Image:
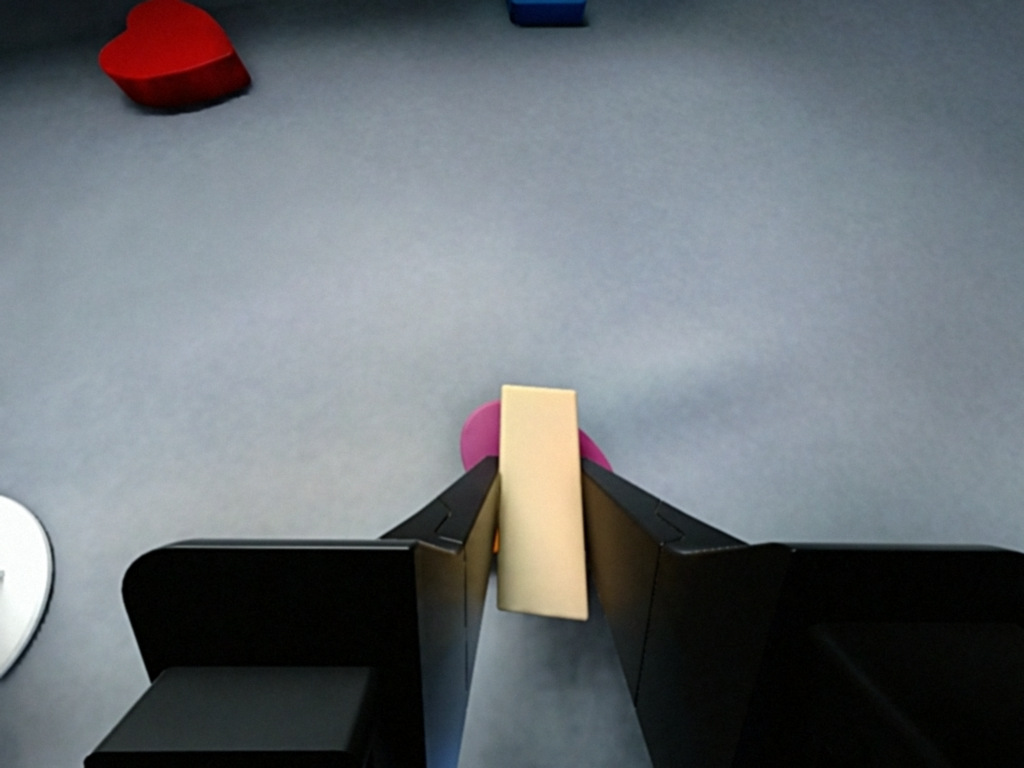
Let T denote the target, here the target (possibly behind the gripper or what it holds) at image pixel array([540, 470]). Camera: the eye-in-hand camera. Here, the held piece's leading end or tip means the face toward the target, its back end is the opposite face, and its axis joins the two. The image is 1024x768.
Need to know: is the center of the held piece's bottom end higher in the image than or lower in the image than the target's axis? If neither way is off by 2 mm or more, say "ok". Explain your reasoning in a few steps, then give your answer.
Leading end at (533,491), target at (540,470)
Gap along the axis ≈ 1.3 mm
Pushed straight on, it lands at (533,491)
Its miss has a component of 20.7 px toward the bottom of the picture
Scale that way ≈ 3.11 px/mm
Offset = 20.7 / 3.11 = 6.7 mm
=> lower
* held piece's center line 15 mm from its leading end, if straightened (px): (539,493)
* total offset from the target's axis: 7.2 mm
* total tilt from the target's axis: 1 degree
